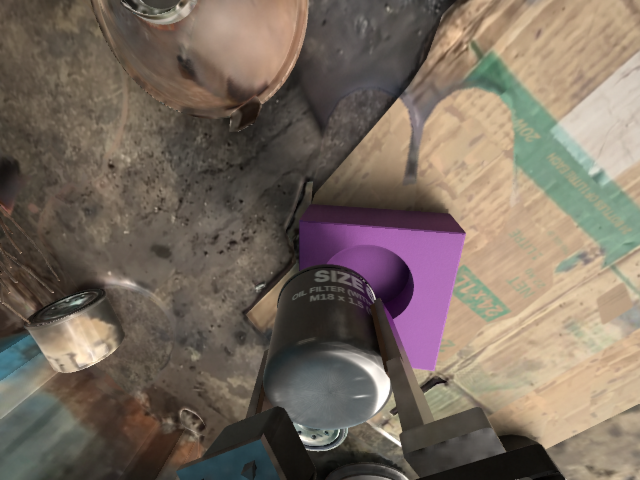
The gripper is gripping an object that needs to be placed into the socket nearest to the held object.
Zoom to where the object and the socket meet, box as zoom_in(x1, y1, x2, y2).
zoom_in(190, 170, 460, 440)
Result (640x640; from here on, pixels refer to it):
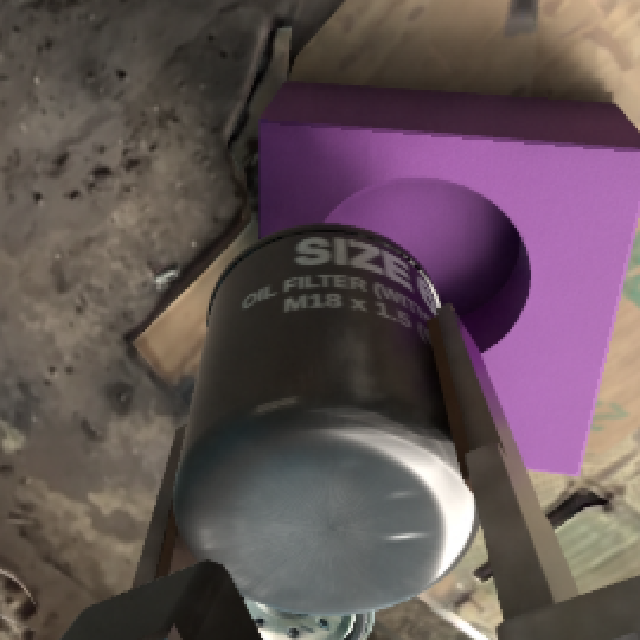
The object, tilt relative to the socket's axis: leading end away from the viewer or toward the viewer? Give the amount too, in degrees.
3° toward
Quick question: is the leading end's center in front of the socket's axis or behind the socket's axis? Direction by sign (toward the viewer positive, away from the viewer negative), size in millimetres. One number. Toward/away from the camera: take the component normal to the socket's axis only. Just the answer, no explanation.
-4.1
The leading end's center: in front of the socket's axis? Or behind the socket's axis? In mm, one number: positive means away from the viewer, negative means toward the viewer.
4.1
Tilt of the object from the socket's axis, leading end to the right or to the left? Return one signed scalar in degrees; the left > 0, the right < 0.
9
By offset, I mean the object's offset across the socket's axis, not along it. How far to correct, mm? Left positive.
-26.3 mm
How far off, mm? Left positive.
26.3 mm
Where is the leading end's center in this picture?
(324, 319)
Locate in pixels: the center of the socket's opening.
(417, 277)
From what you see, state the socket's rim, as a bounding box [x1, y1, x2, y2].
[308, 177, 530, 367]
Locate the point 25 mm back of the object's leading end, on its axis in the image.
(325, 379)
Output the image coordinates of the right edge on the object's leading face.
(437, 326)
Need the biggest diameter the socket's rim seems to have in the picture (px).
222
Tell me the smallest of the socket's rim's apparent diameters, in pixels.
190
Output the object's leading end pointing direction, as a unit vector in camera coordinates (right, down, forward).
[0.01, -0.43, 0.90]
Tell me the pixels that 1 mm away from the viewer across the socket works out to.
2.7
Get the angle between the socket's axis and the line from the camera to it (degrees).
31
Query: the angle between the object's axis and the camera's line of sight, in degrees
38
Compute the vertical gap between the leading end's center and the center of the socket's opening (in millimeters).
24.2
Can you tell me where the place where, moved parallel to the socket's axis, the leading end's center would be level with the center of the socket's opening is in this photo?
(334, 277)
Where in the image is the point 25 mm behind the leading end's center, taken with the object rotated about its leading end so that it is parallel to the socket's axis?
(311, 374)
